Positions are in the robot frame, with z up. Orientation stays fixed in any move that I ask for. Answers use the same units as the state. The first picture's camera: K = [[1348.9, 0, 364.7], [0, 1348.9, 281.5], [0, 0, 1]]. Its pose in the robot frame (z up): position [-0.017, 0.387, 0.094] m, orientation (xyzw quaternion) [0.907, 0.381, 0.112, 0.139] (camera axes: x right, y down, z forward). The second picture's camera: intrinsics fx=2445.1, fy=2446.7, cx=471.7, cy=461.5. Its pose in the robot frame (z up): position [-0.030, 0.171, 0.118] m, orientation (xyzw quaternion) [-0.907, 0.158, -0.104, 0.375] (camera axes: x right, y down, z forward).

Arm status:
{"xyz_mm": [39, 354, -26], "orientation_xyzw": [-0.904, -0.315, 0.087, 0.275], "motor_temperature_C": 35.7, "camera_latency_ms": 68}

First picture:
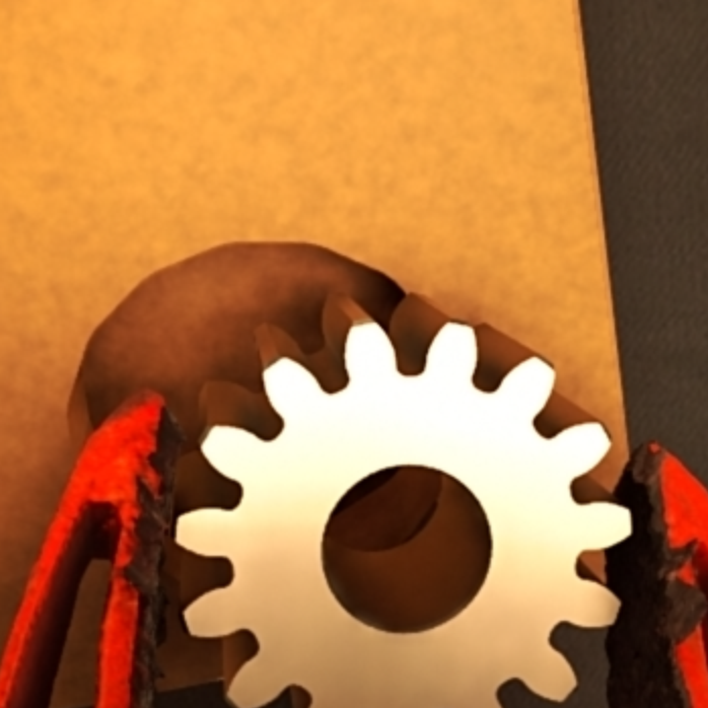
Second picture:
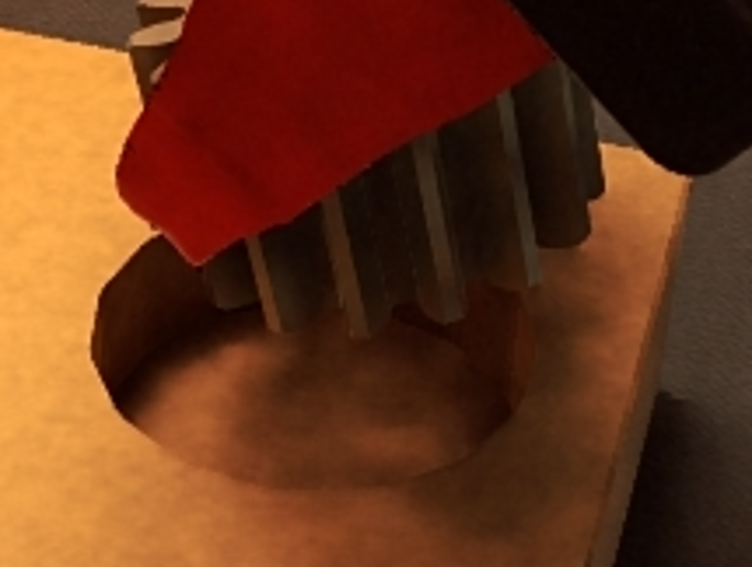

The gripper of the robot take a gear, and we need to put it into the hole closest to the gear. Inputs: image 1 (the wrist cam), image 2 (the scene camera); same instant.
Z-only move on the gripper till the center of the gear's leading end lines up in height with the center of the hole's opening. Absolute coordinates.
[39, 354, -34]
